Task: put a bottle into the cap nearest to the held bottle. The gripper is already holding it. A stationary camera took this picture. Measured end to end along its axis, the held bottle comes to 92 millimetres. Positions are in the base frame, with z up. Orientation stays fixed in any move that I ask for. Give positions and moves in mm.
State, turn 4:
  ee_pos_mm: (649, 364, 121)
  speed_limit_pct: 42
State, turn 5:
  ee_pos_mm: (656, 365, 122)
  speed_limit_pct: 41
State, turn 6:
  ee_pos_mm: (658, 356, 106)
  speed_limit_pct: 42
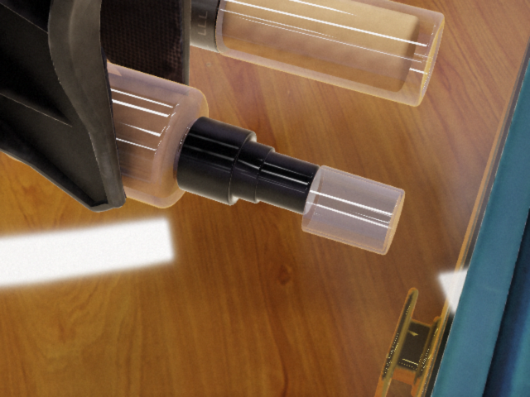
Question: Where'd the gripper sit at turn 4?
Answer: (649, 364, 121)
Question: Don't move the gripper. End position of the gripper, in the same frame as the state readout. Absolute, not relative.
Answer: (658, 356, 106)
